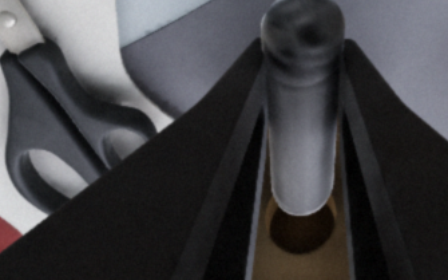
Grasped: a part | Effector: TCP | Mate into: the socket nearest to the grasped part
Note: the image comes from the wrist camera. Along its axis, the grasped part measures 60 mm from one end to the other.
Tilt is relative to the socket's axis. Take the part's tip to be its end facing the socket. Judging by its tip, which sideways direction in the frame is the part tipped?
Left

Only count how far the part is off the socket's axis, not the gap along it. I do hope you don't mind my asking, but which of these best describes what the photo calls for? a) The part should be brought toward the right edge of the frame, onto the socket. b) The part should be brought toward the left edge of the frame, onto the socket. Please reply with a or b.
b

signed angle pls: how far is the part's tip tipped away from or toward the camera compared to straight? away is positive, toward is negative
-16°

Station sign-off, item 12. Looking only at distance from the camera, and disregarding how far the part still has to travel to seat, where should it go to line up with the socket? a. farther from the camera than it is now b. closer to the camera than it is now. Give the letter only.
b

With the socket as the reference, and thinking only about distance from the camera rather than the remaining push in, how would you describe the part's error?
Further from the camera than the target
